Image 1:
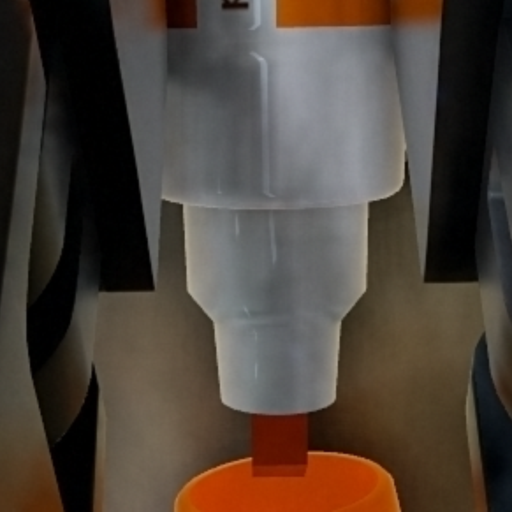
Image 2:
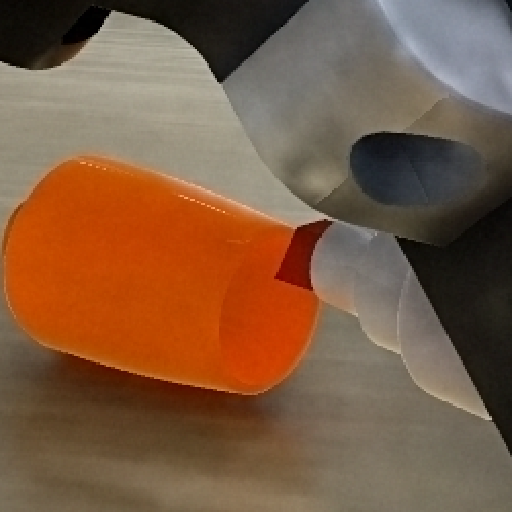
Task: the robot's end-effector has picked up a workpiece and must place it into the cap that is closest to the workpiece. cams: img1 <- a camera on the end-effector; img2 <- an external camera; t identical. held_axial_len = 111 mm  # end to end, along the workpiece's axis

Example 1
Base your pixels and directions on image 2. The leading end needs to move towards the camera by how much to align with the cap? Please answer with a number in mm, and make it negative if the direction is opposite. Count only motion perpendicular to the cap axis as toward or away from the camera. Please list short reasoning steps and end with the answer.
Image 2: leading end at x=289, y=257, cap at x=269, y=311
Image 1: leading end at x=279, y=485, cap at x=283, y=486
Let g be the gap along the axis, d the offset away from image 2's camera, and s the offset downward in image 2
s ≈ -4.9 mm
In image 2 it looks 0.3 mm out along the axis: 0.8 g + 0.61 d + 0.01 s = 0.3
In image 1 it looks -0.3 mm across the axis (right is positive): -0.91 d + 0.41 s = -0.3
Solving: g = 1.9 mm, d = -1.9 mm
Final answer: -1.9

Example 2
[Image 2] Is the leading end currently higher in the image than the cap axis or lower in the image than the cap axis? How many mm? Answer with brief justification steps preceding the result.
Leading end at x=289, y=257, cap at x=269, y=311
Gap along the axis ≈ 1.9 mm
Pushed straight in, it lands at x=272, y=252
Its miss has a component of 57.6 px up in the image
Scale that way ≈ 11.78 px/mm
Offset = 57.6 / 11.78 = 4.9 mm
Final answer: 4.9 mm higher

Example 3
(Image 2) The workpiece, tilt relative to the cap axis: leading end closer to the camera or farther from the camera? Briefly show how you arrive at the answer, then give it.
If it were straight, the workpiece would be seen about 53° from end-on
It's seen about 48° from end-on
Its tail end leans 53 - 48 = 5° closer to the camera, so its leading end points farther from the camera
Final answer: Farther

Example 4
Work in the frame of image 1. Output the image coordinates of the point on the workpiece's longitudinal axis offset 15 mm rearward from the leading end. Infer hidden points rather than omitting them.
x=275, y=253

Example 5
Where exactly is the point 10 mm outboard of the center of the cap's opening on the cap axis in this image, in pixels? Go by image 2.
x=360, y=339

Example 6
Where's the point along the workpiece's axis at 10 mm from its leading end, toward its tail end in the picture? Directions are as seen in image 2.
x=376, y=284

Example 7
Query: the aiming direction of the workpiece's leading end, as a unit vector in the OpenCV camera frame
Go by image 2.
[-0.72, -0.29, 0.63]

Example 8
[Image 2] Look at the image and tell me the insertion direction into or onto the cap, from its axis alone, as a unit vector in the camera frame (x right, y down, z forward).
[-0.78, -0.28, 0.56]
